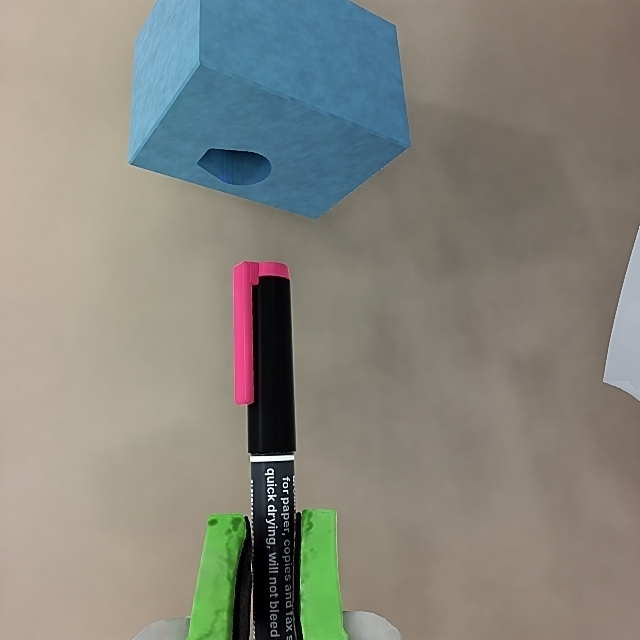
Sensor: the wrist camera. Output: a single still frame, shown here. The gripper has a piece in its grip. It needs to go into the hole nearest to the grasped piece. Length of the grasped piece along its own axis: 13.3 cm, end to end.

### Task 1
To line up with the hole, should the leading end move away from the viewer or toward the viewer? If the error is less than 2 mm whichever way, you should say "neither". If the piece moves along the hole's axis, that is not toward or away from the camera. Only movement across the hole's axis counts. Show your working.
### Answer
Leading end at (262, 266), hole at (235, 166)
Gap along the axis ≈ 28.1 mm
Pushed straight in, it lands at (259, 168)
Its miss has a component of 1.0 px away from the viewer
Scale that way ≈ 2.23 px/mm
Offset = 1.0 / 2.23 = 0.4 mm
Answer: neither
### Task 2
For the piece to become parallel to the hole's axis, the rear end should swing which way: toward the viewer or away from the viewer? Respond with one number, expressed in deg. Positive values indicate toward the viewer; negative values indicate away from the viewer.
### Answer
10
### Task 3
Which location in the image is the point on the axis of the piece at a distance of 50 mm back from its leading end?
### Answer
(266, 477)
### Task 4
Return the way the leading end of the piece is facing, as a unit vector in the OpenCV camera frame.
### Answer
[-0.04, -0.98, 0.18]
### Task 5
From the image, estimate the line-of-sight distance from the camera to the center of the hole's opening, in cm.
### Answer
17.3 cm
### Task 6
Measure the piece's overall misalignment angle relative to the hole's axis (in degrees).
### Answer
10 degrees
